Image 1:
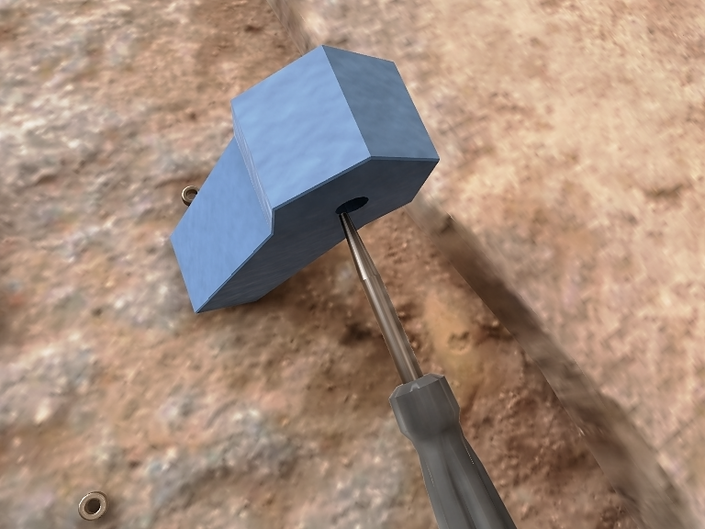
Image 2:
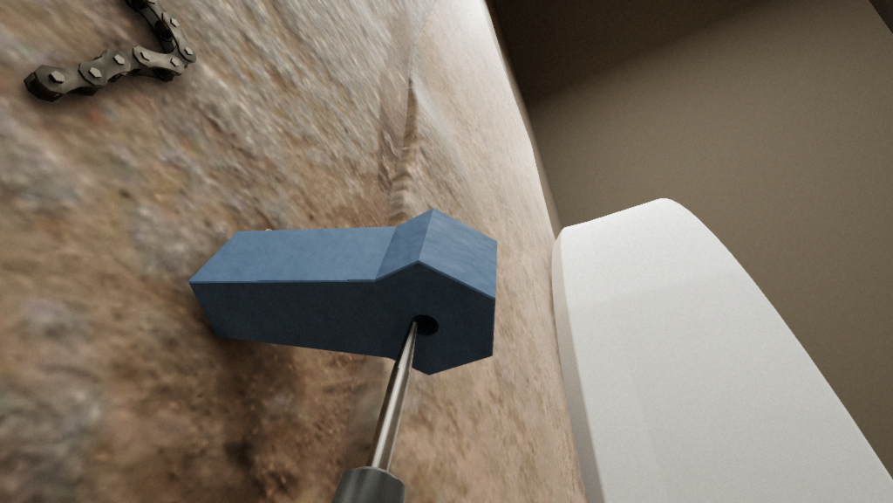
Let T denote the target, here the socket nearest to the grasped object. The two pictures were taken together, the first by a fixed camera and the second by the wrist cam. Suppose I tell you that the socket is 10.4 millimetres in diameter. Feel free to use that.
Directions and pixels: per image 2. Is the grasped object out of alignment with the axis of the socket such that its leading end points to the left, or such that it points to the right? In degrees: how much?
0.0°
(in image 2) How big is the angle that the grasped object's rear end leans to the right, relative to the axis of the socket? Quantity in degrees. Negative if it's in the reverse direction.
0.0
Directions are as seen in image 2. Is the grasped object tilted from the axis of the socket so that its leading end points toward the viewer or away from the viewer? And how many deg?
toward, 1.0°
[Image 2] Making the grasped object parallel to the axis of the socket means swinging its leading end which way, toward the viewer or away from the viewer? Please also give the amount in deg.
away, 1.0°
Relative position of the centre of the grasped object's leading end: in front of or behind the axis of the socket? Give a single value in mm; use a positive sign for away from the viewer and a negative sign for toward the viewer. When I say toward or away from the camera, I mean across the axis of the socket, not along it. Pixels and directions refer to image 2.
-0.4
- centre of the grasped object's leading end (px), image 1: x=342, y=213
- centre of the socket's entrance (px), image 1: x=352, y=205
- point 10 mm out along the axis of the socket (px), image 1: x=365, y=236
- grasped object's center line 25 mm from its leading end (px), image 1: x=376, y=292
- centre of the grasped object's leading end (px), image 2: x=413, y=323
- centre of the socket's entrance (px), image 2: x=424, y=325
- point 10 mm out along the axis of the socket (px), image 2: x=419, y=347
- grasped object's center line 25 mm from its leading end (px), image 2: x=398, y=385
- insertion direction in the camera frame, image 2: [0.12, -0.58, 0.80]
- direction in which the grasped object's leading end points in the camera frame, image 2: [0.12, -0.60, 0.79]
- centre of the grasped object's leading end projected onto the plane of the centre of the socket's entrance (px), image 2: x=414, y=322
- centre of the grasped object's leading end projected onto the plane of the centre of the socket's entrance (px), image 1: x=341, y=211
